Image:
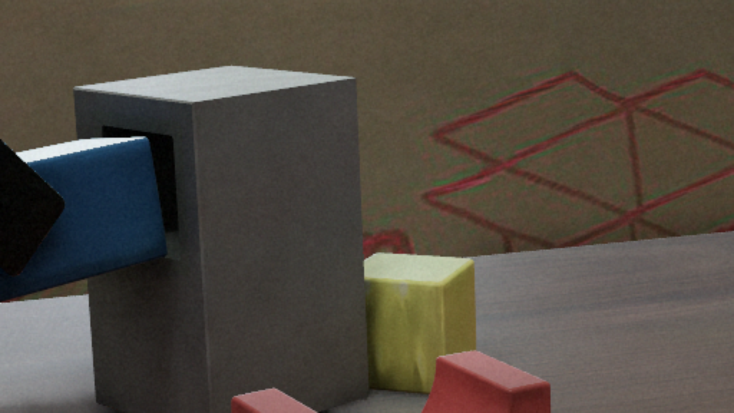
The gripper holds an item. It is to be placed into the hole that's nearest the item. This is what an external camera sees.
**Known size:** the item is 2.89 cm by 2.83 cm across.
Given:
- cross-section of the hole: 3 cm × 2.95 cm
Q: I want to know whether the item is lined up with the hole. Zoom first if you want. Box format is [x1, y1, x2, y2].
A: [0, 70, 290, 360]
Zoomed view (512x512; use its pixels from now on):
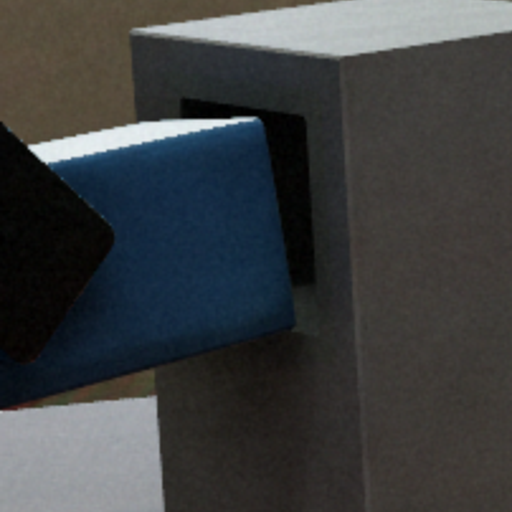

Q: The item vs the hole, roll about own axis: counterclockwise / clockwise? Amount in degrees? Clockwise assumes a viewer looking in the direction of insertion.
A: 6° counterclockwise

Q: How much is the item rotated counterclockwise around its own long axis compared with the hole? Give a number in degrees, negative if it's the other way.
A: 6

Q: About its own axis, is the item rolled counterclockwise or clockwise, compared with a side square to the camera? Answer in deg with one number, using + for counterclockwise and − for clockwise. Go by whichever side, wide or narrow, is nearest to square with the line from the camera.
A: -8

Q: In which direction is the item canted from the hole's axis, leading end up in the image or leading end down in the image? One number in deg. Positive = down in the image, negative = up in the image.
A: -3

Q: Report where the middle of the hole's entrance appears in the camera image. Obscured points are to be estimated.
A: [248, 214]

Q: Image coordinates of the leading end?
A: [223, 222]

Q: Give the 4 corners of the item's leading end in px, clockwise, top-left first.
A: [147, 120], [267, 116], [302, 328], [182, 323]

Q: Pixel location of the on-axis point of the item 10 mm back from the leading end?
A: [162, 237]

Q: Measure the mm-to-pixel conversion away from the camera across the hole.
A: 4.1

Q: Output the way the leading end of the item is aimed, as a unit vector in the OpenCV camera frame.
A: [0.72, -0.20, 0.66]

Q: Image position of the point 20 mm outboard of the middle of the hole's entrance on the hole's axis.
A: [124, 238]

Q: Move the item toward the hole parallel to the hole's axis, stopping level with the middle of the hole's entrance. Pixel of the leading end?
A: [247, 218]

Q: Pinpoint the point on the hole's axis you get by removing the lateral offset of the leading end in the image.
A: [224, 219]
